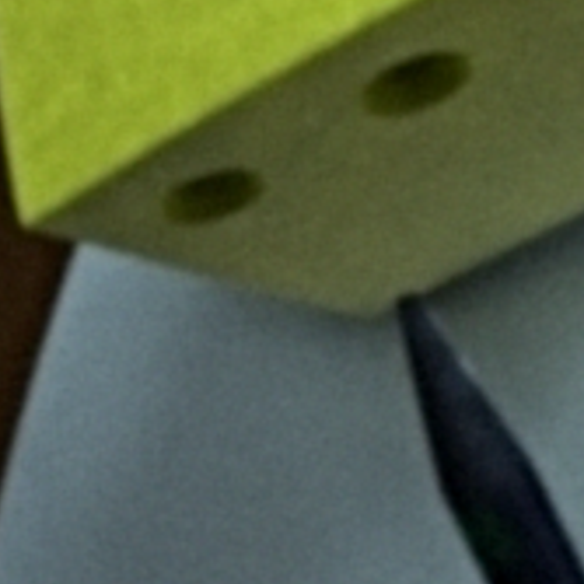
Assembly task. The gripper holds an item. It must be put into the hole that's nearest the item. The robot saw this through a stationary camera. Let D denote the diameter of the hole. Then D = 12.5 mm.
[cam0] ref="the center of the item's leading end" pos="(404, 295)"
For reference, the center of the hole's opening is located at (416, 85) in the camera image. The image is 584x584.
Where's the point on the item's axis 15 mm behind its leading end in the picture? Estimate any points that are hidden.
(467, 436)
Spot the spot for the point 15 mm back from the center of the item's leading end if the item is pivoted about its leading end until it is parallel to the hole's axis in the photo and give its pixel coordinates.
(462, 438)
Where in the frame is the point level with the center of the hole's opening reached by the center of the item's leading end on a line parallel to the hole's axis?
(342, 124)
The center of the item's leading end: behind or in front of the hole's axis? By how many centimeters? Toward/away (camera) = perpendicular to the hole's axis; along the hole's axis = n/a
0.26 cm behind
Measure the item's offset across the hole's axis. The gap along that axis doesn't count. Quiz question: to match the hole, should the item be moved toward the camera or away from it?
Toward it
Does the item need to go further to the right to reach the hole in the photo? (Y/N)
Y
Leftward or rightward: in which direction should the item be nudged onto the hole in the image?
Rightward
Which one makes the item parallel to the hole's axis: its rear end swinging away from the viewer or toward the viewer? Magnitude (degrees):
14° toward
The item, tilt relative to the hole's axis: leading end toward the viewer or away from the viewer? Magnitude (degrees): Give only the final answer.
14° toward
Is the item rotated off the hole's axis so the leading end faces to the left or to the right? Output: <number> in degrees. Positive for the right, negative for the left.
-1
